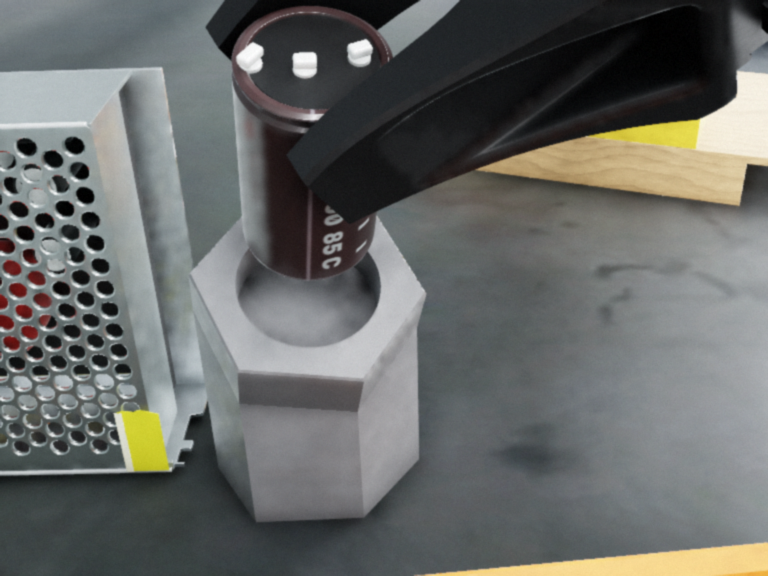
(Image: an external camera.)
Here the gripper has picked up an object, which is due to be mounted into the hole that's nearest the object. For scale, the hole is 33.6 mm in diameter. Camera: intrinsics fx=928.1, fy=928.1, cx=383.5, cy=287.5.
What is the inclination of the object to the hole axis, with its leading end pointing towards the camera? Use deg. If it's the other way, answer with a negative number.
1
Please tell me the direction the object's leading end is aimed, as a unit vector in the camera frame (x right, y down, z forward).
[-0.08, 0.54, 0.84]
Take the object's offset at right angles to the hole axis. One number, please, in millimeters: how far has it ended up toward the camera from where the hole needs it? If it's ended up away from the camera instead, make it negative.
-4.1 mm
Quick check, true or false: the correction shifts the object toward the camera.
True
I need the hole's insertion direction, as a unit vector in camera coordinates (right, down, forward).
[-0.11, 0.52, 0.85]
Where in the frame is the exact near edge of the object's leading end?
(305, 283)
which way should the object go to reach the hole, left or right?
right
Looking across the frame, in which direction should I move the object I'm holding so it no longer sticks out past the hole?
To the right.
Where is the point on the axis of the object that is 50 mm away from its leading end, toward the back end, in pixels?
(313, 58)
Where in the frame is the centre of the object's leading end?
(309, 228)
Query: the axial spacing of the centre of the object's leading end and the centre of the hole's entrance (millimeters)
15.8 mm
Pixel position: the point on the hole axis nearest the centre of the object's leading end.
(311, 244)
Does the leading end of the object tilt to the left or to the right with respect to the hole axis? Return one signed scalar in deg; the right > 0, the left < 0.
1
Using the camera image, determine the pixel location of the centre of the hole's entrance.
(308, 283)
